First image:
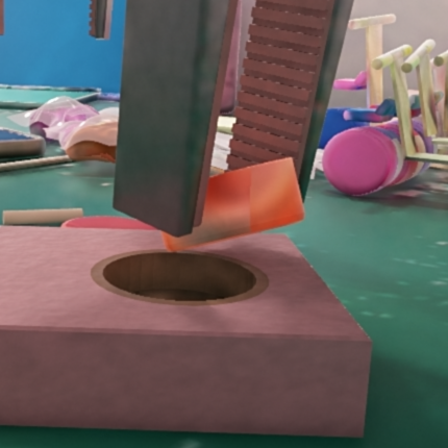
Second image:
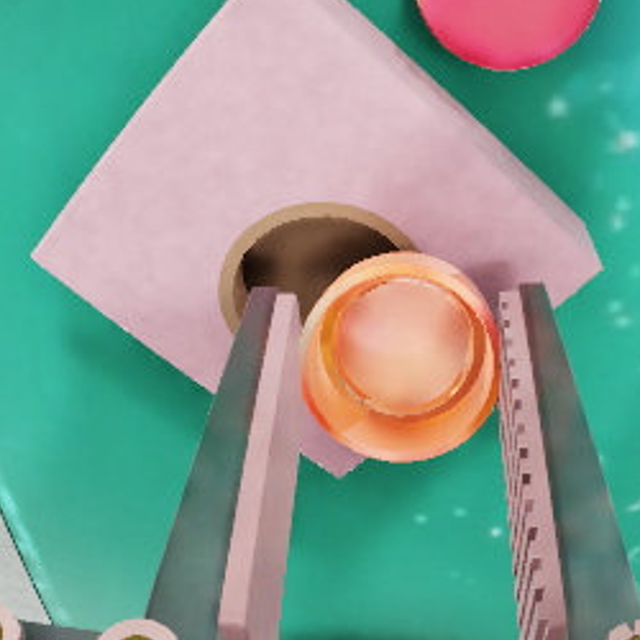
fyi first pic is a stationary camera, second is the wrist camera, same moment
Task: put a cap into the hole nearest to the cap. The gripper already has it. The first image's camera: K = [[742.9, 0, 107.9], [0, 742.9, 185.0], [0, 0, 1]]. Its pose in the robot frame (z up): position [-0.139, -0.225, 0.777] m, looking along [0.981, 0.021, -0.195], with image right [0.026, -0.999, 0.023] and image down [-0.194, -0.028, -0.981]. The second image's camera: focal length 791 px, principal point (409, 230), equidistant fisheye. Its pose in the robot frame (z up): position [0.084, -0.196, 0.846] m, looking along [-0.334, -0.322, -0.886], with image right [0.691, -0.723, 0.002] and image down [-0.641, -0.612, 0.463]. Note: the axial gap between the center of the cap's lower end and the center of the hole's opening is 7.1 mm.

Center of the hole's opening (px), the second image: (325, 300)
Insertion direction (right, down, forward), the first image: [-0.02, 0.98, 0.19]
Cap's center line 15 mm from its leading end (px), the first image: (219, 173)
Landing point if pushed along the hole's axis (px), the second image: (403, 320)

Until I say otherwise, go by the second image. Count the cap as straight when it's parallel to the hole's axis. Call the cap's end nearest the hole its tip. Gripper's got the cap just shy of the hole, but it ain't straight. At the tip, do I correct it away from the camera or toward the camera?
Toward

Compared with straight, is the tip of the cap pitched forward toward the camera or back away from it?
The tip is pitched back away from the camera.
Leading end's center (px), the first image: (235, 237)

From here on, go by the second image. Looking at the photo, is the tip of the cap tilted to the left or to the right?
To the right.

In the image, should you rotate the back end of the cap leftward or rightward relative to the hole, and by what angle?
Rightward, 2.1°
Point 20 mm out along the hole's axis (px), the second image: (314, 367)

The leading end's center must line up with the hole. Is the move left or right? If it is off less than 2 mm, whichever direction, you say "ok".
Left

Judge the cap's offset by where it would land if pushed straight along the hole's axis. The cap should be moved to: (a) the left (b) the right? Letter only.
a
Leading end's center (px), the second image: (403, 342)
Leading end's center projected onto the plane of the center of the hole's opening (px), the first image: (233, 266)
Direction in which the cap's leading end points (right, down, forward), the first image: [0.23, 0.97, -0.09]
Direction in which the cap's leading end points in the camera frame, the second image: [0.00, -0.10, 1.00]
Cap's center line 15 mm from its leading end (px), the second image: (402, 365)
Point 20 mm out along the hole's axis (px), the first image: (182, 185)
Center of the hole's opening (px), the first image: (178, 274)

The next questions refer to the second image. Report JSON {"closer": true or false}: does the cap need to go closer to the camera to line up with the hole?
{"closer": true}

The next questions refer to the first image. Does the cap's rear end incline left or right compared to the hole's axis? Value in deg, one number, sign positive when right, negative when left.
-16.8

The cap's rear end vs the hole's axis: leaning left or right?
Left

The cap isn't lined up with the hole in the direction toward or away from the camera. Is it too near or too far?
Too far
